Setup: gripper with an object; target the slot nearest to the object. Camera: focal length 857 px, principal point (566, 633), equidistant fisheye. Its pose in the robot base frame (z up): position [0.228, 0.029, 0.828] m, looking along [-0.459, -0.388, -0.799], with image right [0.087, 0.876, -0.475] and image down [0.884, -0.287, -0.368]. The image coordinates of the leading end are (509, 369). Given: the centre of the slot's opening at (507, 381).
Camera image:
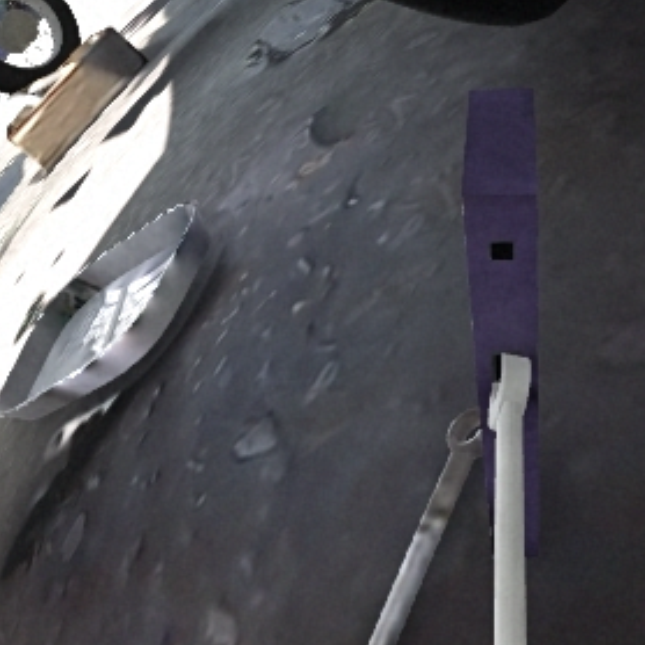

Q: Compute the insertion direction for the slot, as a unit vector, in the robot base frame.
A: [-1.00, 0.05, 0.00]

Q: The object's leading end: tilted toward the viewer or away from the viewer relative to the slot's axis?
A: Away

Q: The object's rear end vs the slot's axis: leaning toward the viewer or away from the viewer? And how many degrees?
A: Toward, 8 degrees

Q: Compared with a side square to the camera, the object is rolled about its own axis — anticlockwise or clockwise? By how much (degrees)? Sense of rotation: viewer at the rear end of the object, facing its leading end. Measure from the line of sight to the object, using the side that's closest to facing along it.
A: Clockwise, 14 degrees

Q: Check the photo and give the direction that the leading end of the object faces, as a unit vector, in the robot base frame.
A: [-0.99, -0.02, -0.12]

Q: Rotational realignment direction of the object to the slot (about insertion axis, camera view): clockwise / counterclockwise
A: counterclockwise

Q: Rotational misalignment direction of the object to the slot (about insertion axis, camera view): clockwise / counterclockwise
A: clockwise

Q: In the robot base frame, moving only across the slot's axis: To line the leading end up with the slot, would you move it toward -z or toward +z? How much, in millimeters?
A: -z, 3.7 mm

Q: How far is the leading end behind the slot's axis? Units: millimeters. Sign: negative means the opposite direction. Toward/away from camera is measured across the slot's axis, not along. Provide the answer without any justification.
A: -4.5
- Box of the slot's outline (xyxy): [492, 354, 521, 406]
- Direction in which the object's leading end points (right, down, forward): [-0.04, -0.83, 0.56]
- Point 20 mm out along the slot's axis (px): (508, 456)
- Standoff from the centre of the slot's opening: 1.0 mm
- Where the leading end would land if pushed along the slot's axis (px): (509, 366)
